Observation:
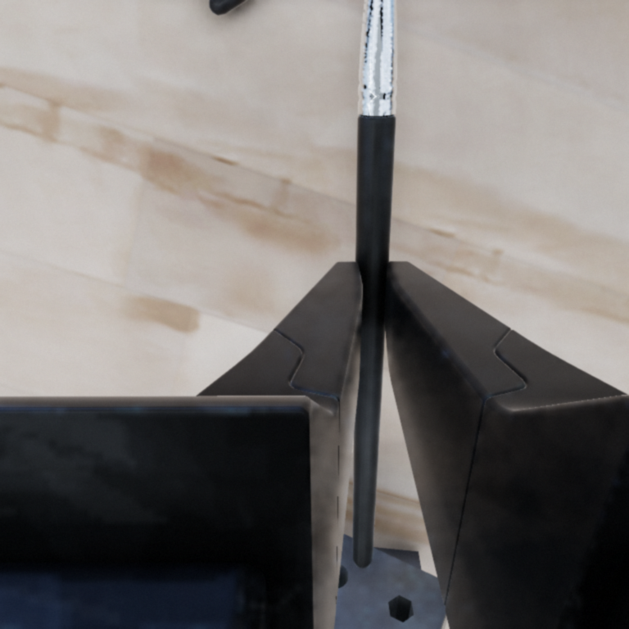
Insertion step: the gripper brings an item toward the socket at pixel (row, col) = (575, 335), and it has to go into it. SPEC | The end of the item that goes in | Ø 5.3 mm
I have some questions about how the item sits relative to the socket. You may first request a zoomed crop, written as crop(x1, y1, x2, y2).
crop(310, 460, 460, 610)
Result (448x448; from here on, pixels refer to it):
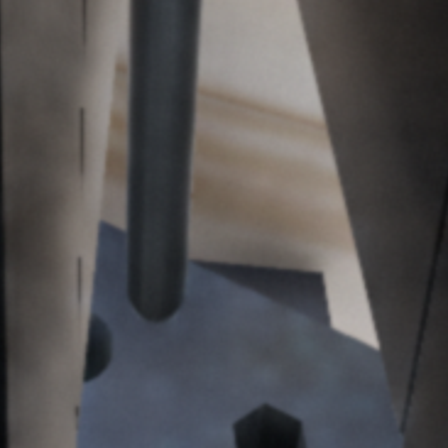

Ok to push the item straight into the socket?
Not yet. Swing the item's rear end 11 degrees closer to the camera, pivoting on its leading end. Shift the item 6.7 mm left. Then guide it straight in.
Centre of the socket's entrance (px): (74, 345)
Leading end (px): (155, 310)
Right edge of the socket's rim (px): (113, 348)
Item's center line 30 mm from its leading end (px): (163, 29)
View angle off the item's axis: 40 degrees
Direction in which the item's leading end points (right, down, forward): [0.02, 0.89, 0.45]
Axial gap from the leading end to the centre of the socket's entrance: 6.9 mm
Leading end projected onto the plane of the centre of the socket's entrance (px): (152, 353)
